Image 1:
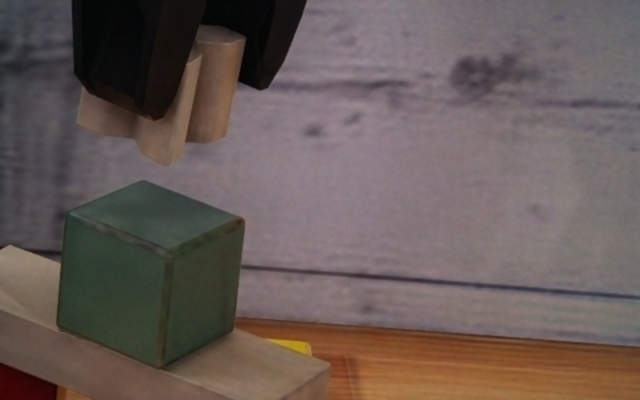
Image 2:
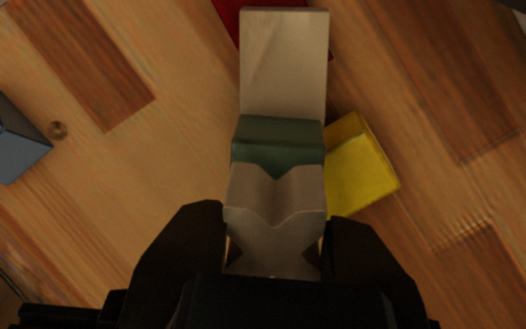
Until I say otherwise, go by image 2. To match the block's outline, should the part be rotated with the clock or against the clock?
with
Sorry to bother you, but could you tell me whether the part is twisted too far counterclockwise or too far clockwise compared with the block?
Counterclockwise
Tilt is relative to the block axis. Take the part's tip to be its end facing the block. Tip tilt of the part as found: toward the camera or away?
As found, the tip is tilted 5.8° toward the camera.
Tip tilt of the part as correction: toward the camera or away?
As correction, the tip should be tilted 5.8° away from the camera.
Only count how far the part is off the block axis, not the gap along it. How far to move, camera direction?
3.5 mm away from the camera.
